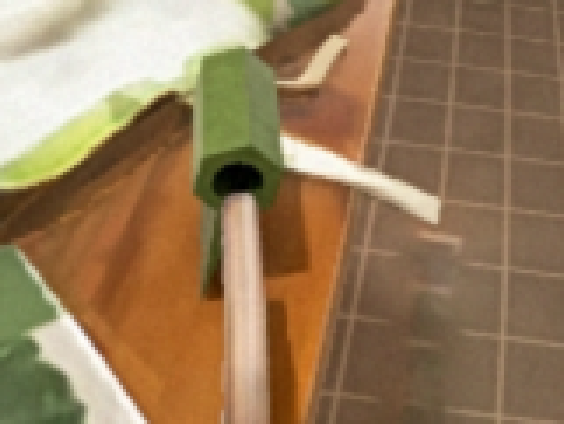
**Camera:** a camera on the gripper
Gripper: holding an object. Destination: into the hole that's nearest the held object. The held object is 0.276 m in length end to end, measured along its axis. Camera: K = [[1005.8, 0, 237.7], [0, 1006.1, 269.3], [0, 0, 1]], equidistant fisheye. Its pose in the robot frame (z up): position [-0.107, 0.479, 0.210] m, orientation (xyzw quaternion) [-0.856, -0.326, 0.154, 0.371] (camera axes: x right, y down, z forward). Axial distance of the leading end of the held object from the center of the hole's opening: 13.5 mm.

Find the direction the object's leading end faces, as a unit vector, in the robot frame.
[-0.68, 0.72, -0.11]
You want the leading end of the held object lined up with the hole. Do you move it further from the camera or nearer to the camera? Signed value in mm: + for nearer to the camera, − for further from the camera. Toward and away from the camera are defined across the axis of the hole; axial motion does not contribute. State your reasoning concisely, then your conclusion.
Leading end at (239, 206), hole at (238, 183)
Gap along the axis ≈ 13.5 mm
Pushed straight in, it lands at (238, 174)
Its miss has a component of 8.5 px nearer to the camera
Scale that way ≈ 2.97 px/mm
Offset = 8.5 / 2.97 = 2.9 mm
Answer: -2.9
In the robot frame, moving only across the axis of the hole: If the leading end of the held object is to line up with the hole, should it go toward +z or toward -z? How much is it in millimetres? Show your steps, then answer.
Move to the right ≈ -0.1 mm, along [0.72, 0.69, 0.01]
Move further from the camera ≈ 2.9 mm, along [0.01, 0.01, -1.00]
z: -0.1 × 0.01 + 2.9 × -1.0 = -2.9 mm
Answer: -z, 2.9 mm
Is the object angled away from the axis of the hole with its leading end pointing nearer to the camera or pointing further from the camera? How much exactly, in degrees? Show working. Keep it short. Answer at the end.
If it were straight, the object would be seen about 39° from end-on
It's seen about 33° from end-on
Its tail end leans 39 - 33 = 6° nearer to the camera, so its leading end points further from the camera
Answer: Further, 6°
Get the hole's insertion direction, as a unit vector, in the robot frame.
[-0.69, 0.72, 0.00]
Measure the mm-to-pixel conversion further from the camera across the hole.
2.9
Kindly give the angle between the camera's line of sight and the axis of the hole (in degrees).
38°
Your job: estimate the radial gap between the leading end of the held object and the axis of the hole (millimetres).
2.9 mm
